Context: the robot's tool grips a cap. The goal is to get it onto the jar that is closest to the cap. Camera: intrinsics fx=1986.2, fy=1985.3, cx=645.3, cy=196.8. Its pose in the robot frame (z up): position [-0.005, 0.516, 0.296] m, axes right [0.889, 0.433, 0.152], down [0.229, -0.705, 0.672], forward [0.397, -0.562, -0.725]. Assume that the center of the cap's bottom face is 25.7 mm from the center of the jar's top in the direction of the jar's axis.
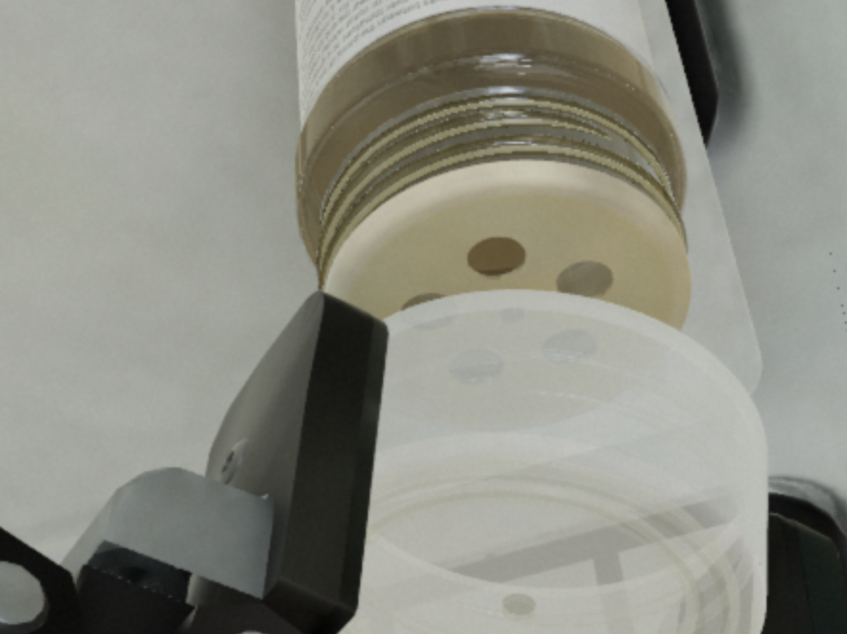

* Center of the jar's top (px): (511, 315)
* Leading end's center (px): (536, 452)
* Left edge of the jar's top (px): (325, 343)
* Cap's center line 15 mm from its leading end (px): (521, 581)
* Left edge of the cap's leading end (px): (308, 453)
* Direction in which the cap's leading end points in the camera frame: [0.05, -0.67, 0.74]
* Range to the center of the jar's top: 21.3 cm
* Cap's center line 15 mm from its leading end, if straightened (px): (555, 581)
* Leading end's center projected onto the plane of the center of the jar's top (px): (508, 264)
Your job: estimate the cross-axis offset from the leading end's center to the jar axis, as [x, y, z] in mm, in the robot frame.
[3.3, -7.0, 0.0]
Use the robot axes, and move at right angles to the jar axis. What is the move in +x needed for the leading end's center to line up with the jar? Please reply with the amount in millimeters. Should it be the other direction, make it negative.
+3
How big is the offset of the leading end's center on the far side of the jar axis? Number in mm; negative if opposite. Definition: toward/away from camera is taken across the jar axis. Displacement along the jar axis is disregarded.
-8
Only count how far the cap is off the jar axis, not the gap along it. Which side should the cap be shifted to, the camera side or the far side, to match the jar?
The far side, 8 mm.
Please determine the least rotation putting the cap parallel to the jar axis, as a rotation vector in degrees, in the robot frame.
[-4, 11, 0]
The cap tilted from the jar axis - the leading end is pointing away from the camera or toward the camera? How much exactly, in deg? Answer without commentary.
Away, 1°
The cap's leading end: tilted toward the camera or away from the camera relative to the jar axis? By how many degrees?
Away, 1°
